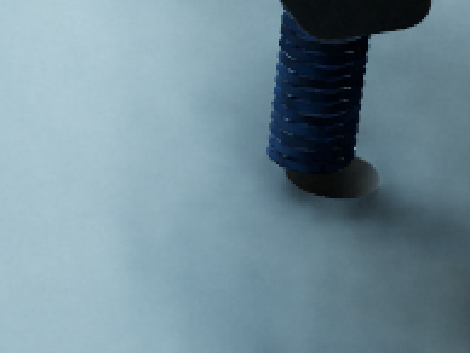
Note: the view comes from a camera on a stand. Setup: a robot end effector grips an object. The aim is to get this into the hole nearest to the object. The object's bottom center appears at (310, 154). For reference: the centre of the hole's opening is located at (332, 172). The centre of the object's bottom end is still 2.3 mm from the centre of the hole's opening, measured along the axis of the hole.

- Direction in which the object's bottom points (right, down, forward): [-0.18, 0.83, 0.53]
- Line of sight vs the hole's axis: 59.7°
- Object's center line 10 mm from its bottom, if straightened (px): (323, 62)
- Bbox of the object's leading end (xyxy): [267, 132, 354, 176]
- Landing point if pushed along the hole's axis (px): (308, 174)
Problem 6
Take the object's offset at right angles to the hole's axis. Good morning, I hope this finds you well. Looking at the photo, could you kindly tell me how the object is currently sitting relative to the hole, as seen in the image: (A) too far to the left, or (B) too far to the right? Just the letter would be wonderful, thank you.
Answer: A
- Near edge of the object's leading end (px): (307, 175)
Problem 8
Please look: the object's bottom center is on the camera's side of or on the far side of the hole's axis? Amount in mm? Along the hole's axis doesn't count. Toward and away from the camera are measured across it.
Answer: Camera's side, 1.0 mm
